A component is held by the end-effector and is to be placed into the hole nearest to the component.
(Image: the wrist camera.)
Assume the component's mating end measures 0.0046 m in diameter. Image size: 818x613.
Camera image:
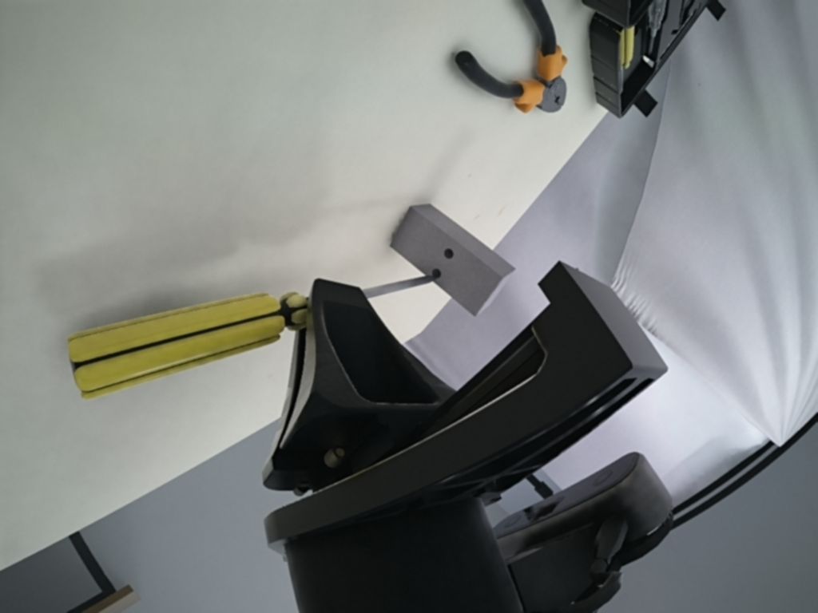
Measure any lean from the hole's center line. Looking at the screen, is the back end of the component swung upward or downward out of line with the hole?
upward
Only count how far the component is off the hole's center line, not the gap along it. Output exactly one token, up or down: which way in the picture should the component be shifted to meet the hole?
up
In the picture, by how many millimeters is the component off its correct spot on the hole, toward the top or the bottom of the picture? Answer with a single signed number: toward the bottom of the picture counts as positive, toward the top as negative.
+2.0 mm
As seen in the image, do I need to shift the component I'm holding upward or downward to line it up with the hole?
upward
